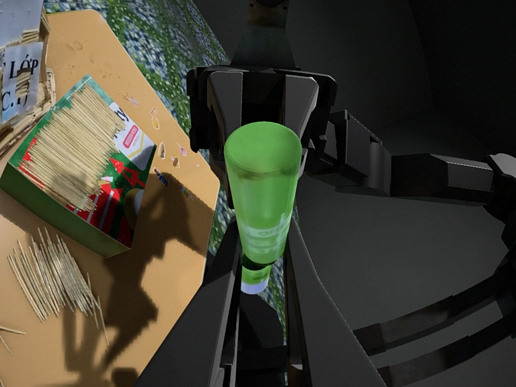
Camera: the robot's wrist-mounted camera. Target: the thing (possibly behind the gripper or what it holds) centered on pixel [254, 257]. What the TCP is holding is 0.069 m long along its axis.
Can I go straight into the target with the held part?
Not yet. Swing the held part's rear end 4° right and 16° to the far side, pivoting on its leading end. Move the held part 4 mm left and 5 mm to the far side. Then slide it straight in.
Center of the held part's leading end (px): (263, 251)
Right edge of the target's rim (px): (269, 259)
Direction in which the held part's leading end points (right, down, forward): [0.02, 0.57, 0.82]

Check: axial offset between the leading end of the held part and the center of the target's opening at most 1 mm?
No
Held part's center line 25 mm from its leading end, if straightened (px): (269, 213)
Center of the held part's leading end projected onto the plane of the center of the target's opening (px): (261, 266)
